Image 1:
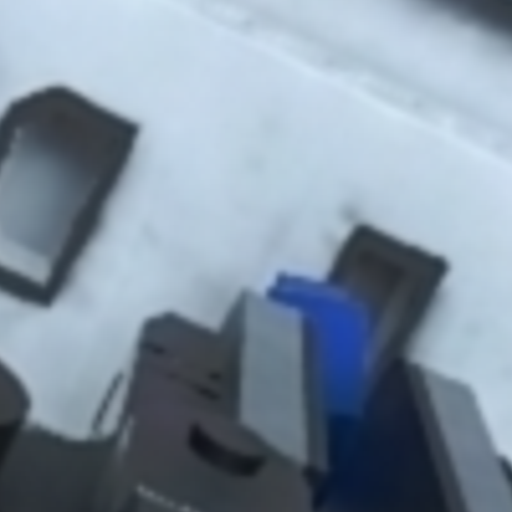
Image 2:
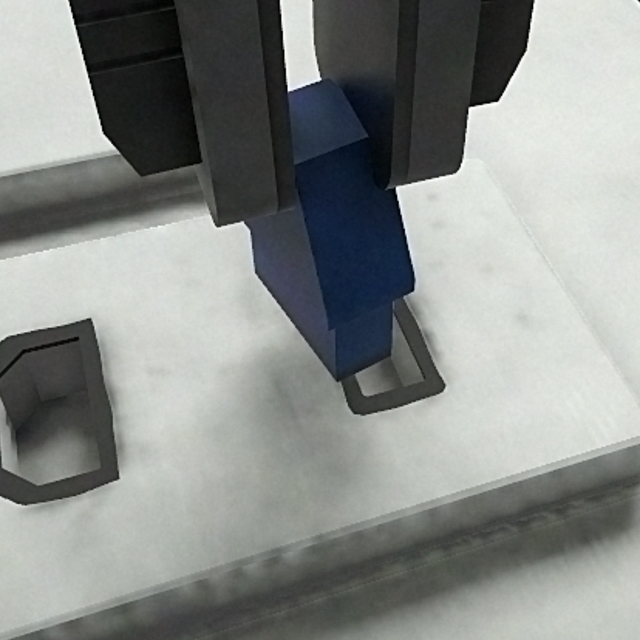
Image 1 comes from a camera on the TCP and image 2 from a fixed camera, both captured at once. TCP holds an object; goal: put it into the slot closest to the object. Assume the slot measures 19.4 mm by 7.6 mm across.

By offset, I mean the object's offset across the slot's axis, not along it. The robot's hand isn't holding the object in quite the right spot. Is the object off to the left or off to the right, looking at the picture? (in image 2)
It's off to the left.

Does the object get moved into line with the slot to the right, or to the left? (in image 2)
right

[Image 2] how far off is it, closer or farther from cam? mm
closer, 4.5 mm

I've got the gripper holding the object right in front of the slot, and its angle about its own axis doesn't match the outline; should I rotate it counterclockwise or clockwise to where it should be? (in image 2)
Rotate it 13.1° clockwise.

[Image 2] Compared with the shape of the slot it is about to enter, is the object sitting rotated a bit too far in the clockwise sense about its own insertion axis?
No

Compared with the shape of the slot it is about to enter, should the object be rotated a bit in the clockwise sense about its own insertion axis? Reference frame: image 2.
Yes
